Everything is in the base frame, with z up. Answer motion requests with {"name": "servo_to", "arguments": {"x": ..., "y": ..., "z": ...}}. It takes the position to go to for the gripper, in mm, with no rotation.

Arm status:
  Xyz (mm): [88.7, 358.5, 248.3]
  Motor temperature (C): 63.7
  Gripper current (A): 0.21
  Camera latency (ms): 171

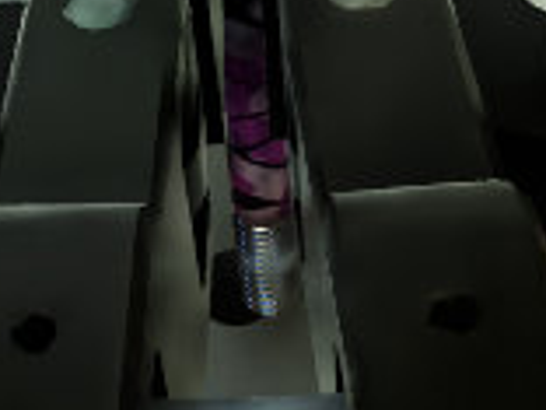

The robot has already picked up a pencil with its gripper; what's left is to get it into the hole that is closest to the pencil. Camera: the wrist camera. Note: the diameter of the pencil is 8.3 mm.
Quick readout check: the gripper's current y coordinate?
358.5 mm
